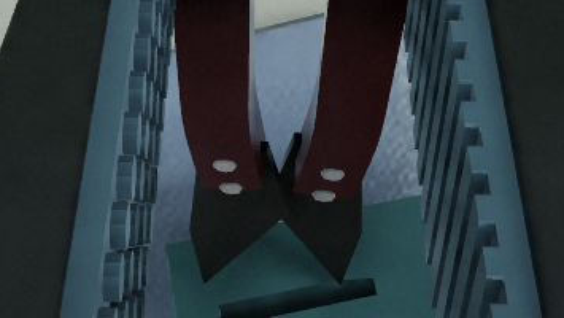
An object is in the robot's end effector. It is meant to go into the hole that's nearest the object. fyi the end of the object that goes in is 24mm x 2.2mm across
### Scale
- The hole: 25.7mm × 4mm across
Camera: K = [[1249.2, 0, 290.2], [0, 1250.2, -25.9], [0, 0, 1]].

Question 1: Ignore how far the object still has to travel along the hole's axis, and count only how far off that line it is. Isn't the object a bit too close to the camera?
No

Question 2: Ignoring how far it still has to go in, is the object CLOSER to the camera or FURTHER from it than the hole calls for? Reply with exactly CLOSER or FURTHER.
FURTHER

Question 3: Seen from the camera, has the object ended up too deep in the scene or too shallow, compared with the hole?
Too deep

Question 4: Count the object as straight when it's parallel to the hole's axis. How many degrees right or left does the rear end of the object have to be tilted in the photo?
4° left.

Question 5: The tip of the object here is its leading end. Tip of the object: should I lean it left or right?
Right.

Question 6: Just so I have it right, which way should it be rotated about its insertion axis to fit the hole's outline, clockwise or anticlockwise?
Anticlockwise

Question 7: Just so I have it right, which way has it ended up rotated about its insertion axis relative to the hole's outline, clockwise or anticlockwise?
Clockwise

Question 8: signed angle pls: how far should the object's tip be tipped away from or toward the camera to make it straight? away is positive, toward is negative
-3°

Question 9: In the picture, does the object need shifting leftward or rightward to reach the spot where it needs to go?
It needs shifting rightward.

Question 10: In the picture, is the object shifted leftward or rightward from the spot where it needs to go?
It's shifted leftward.

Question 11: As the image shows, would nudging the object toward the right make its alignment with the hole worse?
No
